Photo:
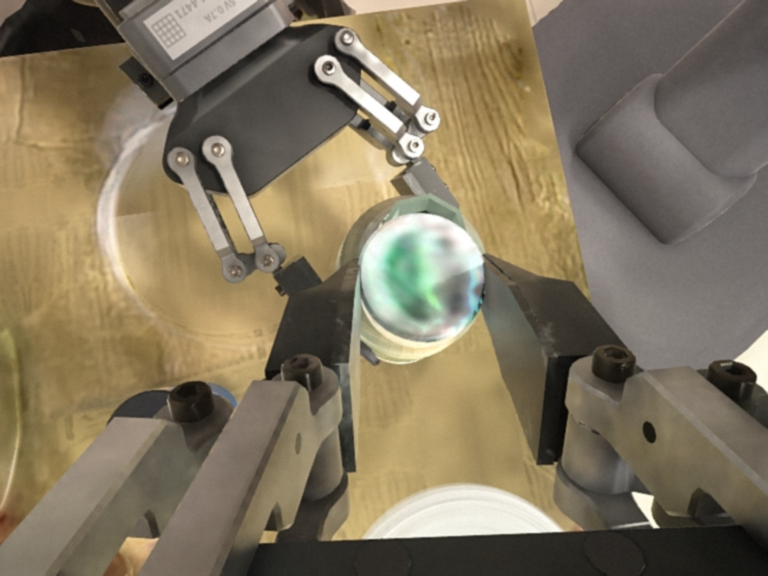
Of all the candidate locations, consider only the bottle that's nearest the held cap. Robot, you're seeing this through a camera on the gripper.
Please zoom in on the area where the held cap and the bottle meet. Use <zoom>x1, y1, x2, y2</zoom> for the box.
<zoom>190, 90, 540, 440</zoom>
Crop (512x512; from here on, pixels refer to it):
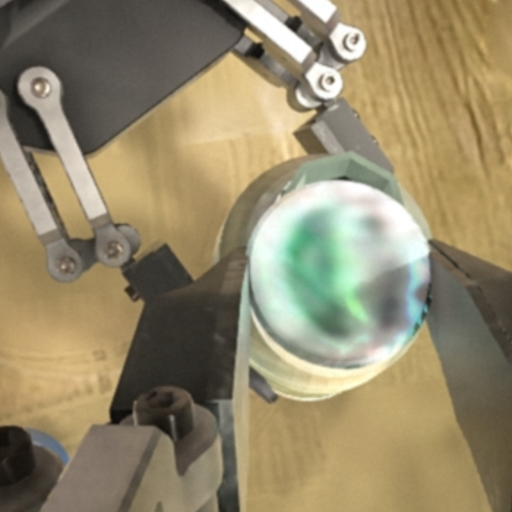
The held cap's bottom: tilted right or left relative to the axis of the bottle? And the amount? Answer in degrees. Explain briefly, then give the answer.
Bottom at [334, 290]
10 mm back along its center line: [338, 277]
If it were straight, that would be at [339, 280]
The difference has a component of 1.4 px left
At about 6.16 px/mm, that's 1.4 / 6.16 = 0.2 mm
Its tail end leans asin(0.2 / 10) = 1° that way, so its bottom points right
Answer: 1 degree right
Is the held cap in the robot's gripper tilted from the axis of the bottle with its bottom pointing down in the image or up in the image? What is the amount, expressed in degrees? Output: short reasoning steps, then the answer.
Bottom at [334, 290]
10 mm back along its center line: [338, 277]
If it were straight, that would be at [339, 280]
The difference has a component of 3.2 px up in the image
At about 6.09 px/mm, that's 3.2 / 6.09 = 0.5 mm
Its tail end leans asin(0.5 / 10) = 3° that way, so its bottom points down in the image
Answer: 3 degrees down
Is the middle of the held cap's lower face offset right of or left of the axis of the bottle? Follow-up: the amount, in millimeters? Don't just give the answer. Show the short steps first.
Bottom at [334, 290], bottle at [343, 214]
Gap along the axis ≈ 9.1 mm
Pushed straight on, it lands at [329, 297]
Its miss has a component of 14.4 px left
Scale that way ≈ 5.32 px/mm
Offset = 14.4 / 5.32 = 2.7 mm
Answer: 2.7 mm left
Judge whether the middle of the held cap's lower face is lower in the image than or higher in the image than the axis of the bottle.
Lower
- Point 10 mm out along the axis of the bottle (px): [348, 200]
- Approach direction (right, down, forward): [-0.03, 0.15, 0.99]
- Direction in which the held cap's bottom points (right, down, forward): [0.00, 0.21, 0.98]
